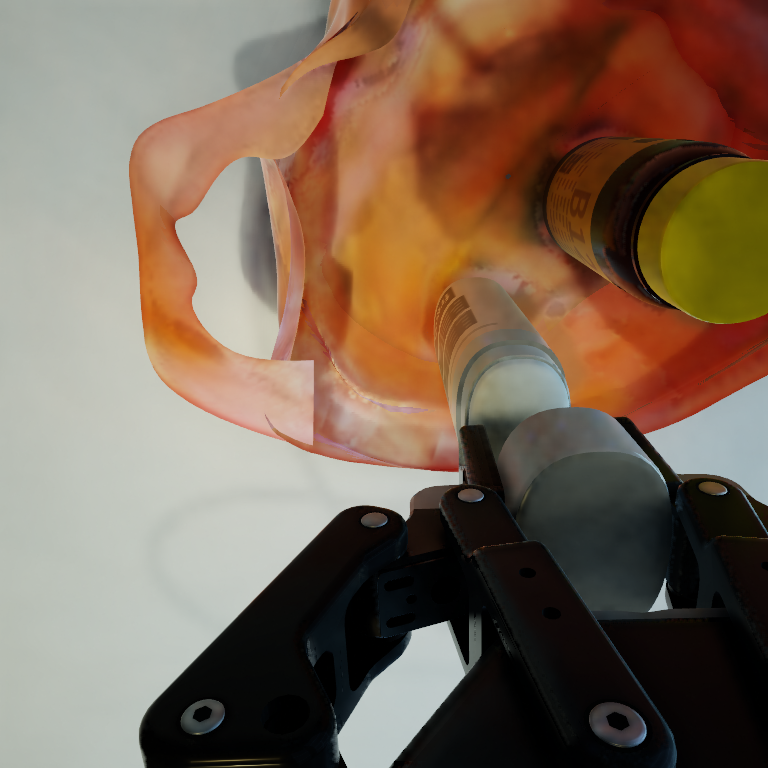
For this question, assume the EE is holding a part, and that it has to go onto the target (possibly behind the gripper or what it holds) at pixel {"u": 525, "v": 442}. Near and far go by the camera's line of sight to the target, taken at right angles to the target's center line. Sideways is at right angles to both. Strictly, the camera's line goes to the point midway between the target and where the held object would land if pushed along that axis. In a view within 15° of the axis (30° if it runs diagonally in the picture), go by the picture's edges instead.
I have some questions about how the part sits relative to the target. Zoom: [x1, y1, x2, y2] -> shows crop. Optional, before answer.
[440, 350, 720, 630]
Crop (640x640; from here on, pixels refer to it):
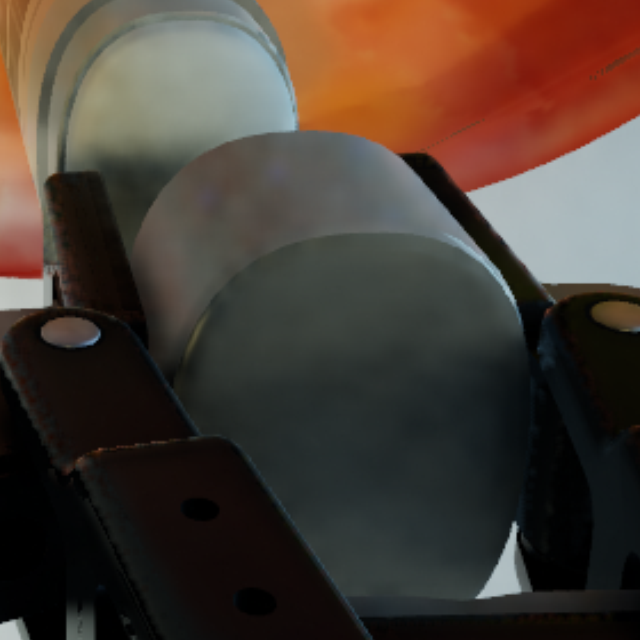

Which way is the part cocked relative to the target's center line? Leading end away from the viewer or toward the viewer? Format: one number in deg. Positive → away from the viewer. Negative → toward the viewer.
0.9

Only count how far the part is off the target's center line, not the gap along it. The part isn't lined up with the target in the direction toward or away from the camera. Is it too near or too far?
Too far

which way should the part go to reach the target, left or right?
left

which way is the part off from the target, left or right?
right

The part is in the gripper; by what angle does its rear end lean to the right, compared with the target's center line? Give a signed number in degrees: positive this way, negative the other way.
0.0
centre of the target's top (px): [195, 211]
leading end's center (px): [282, 338]
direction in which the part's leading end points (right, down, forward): [0.00, -0.34, 0.94]
